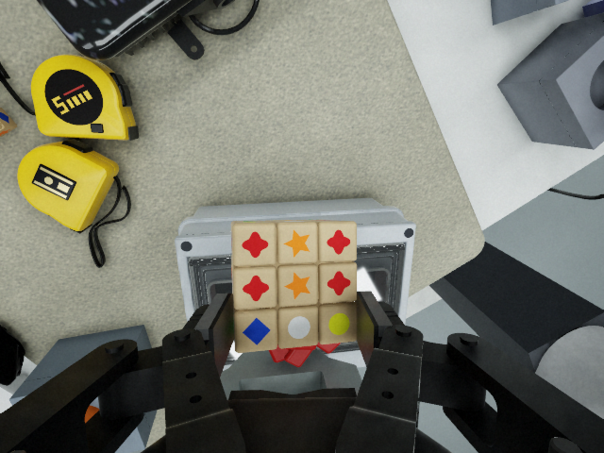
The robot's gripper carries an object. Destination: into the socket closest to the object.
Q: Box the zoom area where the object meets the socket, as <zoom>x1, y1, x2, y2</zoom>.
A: <zoom>140, 133, 460, 453</zoom>
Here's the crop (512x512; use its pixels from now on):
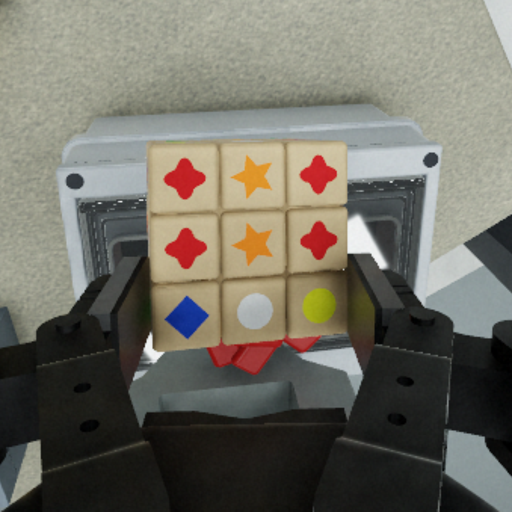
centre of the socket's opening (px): (232, 444)
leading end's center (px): (237, 311)
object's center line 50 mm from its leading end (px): (235, 152)
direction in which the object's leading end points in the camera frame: [0.01, 1.00, 0.04]
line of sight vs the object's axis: 71 deg
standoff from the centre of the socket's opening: 62.7 mm
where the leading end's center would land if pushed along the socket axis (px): (240, 459)
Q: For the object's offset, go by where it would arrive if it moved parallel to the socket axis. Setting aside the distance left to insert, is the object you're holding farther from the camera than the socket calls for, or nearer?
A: Nearer
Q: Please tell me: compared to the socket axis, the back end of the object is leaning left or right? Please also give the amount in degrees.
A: right, 1 deg
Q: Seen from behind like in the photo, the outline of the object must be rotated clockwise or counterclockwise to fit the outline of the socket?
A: clockwise
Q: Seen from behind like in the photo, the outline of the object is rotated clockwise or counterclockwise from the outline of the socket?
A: counterclockwise
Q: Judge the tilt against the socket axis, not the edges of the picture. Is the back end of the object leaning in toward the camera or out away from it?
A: away
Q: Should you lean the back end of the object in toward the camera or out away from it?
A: toward
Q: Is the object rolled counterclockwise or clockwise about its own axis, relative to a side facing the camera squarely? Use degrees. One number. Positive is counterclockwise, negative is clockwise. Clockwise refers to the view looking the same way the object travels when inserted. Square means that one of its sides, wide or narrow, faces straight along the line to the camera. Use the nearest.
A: 10
